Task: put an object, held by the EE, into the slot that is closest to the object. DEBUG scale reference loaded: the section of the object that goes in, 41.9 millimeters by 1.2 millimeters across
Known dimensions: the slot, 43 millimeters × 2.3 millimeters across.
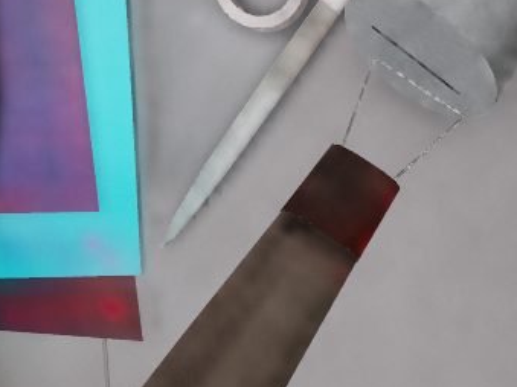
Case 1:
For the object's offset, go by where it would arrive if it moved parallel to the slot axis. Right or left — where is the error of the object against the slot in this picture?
Right
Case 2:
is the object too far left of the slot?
no
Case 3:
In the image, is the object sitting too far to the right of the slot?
Yes
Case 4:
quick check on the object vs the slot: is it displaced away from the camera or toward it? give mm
away from the camera, 3.3 mm
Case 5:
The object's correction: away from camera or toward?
Toward the camera.
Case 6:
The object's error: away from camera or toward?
Away from the camera.
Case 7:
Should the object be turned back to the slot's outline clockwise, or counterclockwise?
clockwise
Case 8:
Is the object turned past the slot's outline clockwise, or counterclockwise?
counterclockwise
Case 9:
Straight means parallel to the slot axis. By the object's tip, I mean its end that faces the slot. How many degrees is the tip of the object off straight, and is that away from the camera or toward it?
23°, away from the camera
